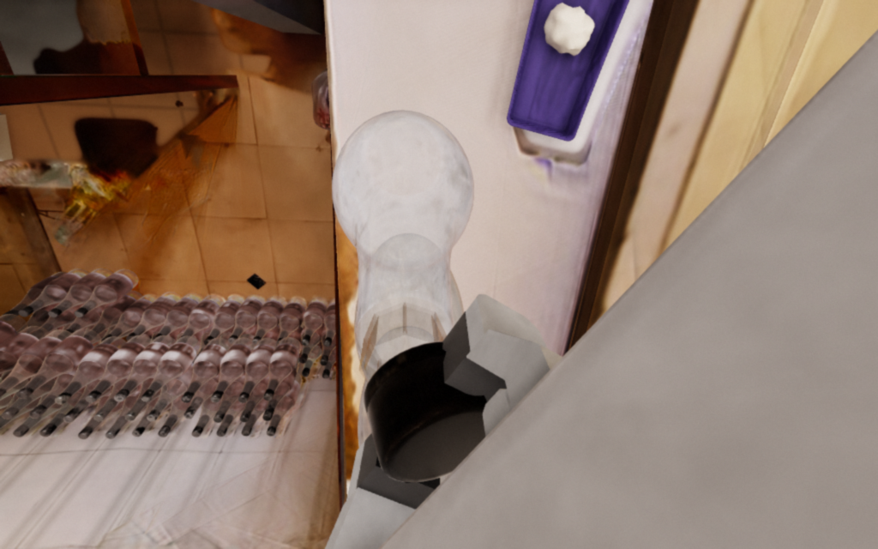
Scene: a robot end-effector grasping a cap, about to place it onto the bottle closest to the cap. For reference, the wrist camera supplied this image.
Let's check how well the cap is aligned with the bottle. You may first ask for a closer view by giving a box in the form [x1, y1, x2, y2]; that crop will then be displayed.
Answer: [340, 240, 580, 480]
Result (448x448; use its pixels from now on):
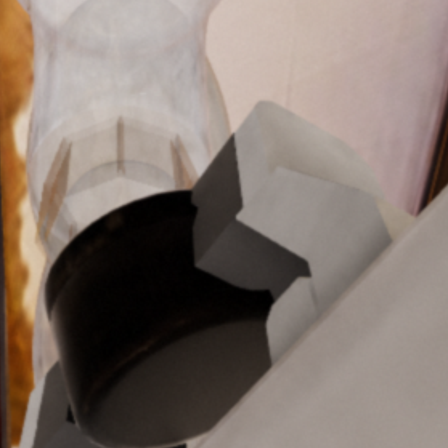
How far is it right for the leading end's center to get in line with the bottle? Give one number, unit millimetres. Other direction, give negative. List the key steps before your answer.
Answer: Leading end at (153, 267), bottle at (123, 238)
Gap along the axis ≈ 6.5 mm
Pushed straight on, it lands at (152, 235)
Its miss has a component of 29.1 px right
Scale that way ≈ 7.02 px/mm
Offset = 29.1 / 7.02 = 4.1 mm
So: -4.1
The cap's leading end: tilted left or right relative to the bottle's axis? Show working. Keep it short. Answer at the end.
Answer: Leading end at (153, 267)
10 mm back along its center line: (179, 330)
If it were straight, that would be at (157, 324)
The difference has a component of 22.3 px right
At about 8.08 px/mm, that's 22.3 / 8.08 = 2.8 mm
Its tail end leans asin(2.8 / 10) = 16° that way, so its leading end points left
So: left
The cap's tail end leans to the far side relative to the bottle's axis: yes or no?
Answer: yes
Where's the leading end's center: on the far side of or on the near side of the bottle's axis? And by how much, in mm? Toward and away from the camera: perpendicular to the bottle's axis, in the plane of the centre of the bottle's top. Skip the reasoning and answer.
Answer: near side, 0.5 mm
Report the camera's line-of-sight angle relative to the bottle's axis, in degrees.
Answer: 41°
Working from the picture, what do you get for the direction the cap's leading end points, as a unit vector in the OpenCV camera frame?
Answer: [-0.35, -0.59, 0.73]
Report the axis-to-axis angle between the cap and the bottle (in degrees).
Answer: 20°
